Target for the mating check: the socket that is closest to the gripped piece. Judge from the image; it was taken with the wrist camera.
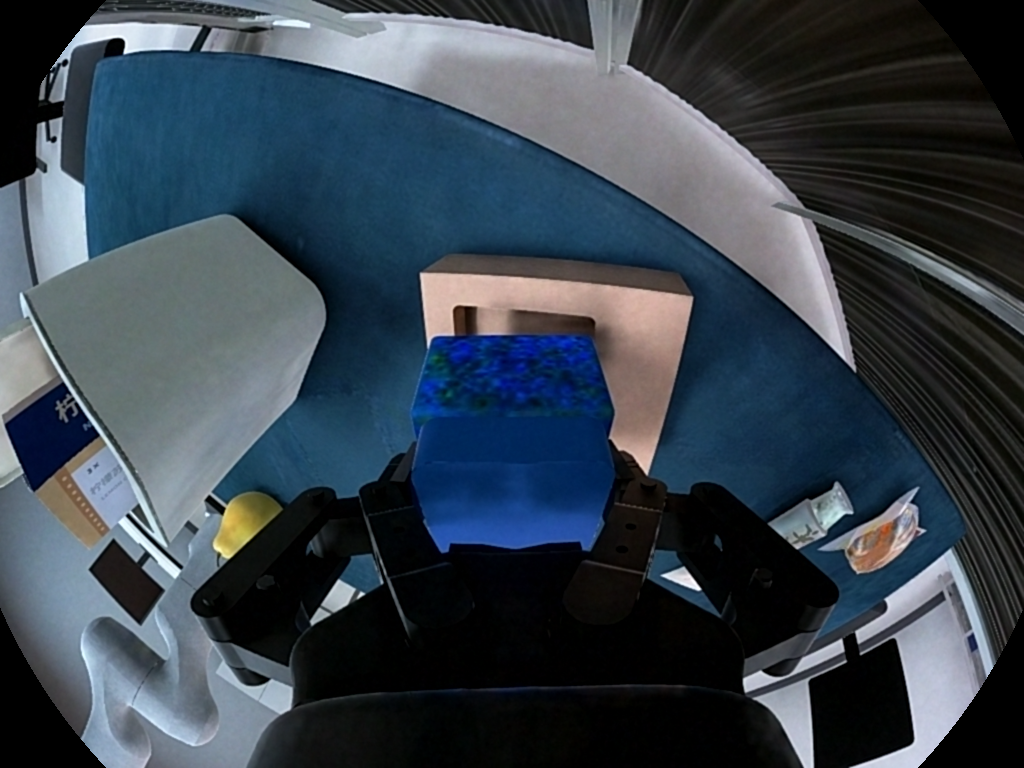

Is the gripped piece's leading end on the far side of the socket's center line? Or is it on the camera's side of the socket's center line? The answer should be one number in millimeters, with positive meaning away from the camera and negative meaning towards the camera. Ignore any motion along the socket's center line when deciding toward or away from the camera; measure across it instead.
0.3
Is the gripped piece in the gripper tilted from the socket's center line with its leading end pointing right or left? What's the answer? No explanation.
left
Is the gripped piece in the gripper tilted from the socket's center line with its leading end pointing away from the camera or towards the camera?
towards
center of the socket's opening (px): x=521, y=373
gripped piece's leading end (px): x=511, y=397
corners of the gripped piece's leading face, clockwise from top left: x=429, y=335, x=593, y=334, x=576, y=445, x=447, y=446
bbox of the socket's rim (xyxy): [452, 304, 596, 435]
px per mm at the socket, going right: 2.1
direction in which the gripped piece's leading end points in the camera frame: [-0.01, -0.63, 0.77]
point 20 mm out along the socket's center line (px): x=511, y=396
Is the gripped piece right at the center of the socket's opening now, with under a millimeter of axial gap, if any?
no
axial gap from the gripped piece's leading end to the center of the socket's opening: 20.0 mm
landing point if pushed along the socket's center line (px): x=521, y=374
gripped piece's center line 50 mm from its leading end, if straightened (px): x=479, y=479
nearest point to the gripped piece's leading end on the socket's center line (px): x=511, y=396
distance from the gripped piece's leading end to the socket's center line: 0.3 mm
